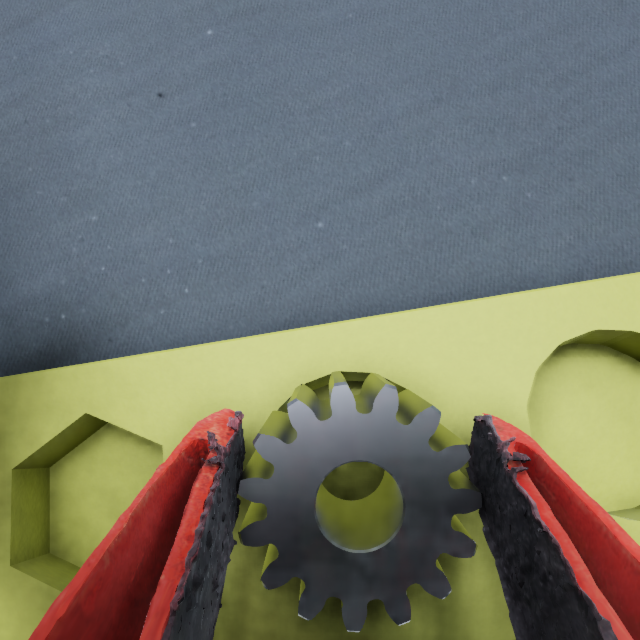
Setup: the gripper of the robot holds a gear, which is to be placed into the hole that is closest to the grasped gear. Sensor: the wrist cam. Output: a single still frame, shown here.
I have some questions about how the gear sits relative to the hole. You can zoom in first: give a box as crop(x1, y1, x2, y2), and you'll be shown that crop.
crop(170, 270, 540, 640)
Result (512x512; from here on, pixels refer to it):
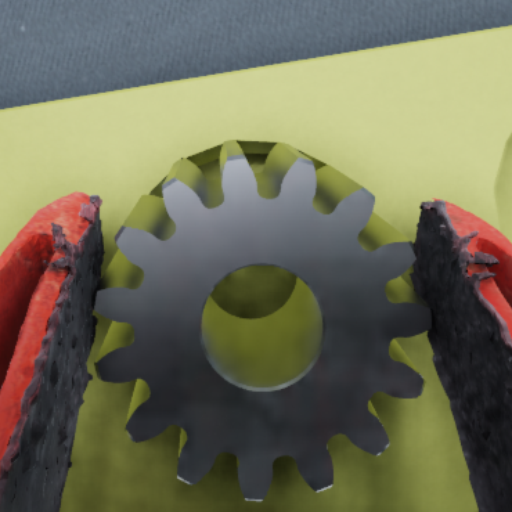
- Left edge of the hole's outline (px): [125, 266]
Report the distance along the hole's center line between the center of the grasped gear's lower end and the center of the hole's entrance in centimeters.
Hard to tell from nearly end-on: roughly 0.20 to 1.50 cm. A side view would help.
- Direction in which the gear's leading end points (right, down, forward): [0.01, 0.03, 1.00]
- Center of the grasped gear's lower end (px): [250, 271]
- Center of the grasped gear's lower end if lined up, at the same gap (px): [252, 267]
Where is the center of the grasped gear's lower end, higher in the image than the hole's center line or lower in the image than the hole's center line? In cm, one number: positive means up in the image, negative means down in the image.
-0.06
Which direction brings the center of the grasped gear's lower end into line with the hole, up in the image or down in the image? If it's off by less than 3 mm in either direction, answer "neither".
neither
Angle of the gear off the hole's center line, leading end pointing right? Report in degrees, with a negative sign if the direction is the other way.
-3
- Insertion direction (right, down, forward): [0.07, 0.26, 0.96]
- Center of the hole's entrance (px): [252, 266]
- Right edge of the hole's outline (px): [382, 266]
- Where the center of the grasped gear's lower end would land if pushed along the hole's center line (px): [250, 270]
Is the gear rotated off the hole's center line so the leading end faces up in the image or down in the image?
Up
